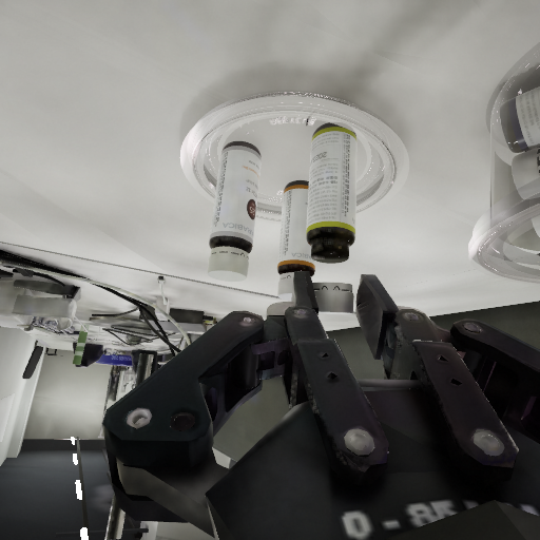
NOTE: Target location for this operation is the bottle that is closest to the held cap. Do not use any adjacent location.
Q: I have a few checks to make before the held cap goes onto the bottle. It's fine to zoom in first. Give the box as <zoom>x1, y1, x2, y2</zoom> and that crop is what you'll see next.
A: <zoom>290, 210, 400, 320</zoom>
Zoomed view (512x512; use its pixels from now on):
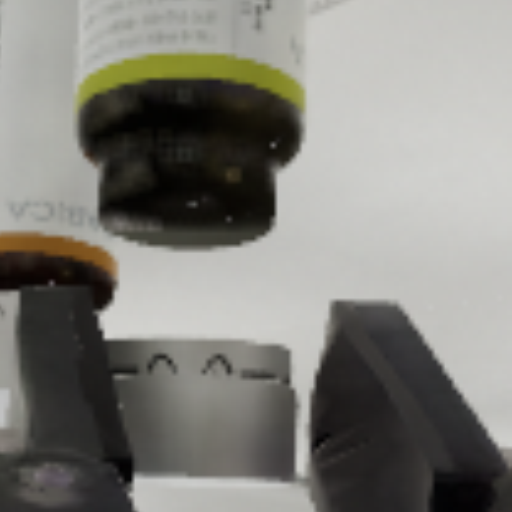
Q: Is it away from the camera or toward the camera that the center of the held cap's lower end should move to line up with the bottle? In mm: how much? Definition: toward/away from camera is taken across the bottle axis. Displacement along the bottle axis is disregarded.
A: Away, 0.1 mm
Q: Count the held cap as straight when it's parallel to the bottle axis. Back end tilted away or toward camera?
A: away
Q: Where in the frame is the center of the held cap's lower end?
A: (187, 347)
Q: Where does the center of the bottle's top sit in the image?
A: (185, 221)
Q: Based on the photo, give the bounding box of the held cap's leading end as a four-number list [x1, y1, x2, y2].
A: [84, 336, 291, 358]
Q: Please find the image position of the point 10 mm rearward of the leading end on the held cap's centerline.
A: (185, 446)
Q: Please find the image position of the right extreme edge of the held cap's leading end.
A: (291, 350)
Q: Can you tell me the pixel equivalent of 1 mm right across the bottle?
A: 9.8
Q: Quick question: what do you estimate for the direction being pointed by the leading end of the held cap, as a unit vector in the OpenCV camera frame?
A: [0.04, -0.99, 0.14]
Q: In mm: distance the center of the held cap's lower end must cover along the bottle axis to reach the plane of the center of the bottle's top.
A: 13.6 mm
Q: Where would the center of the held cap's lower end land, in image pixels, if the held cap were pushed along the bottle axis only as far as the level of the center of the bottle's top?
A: (191, 221)
